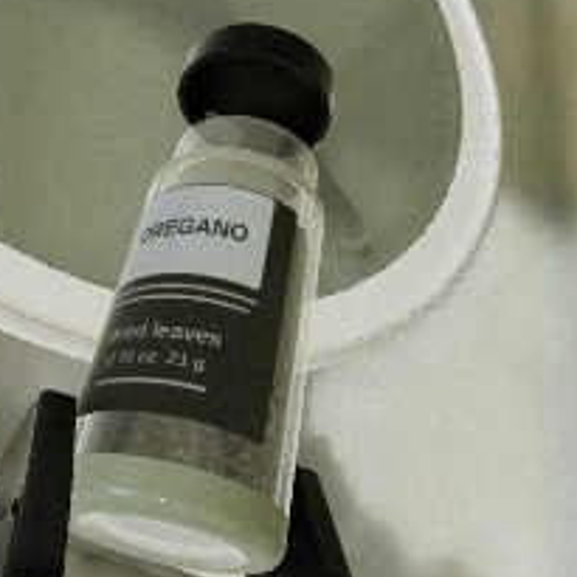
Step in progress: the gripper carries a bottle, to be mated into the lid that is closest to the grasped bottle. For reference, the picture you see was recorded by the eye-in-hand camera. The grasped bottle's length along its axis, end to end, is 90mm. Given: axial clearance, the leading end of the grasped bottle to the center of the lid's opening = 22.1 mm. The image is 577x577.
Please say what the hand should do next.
Tilt the bottle's back end 2° away from the camera, pivoting on its leading end. Shift the bottle 2 mm left and 2 mm away from the camera. Then push it straight in.
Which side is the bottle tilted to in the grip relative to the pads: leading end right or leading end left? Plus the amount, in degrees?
4° right
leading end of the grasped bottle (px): (246, 166)
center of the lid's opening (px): (252, 109)
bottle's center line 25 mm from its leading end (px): (228, 244)
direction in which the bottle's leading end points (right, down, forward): [0.19, -0.74, 0.64]
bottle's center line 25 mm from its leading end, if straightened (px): (225, 245)
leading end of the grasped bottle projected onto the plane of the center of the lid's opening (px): (261, 106)
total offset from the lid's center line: 3 mm
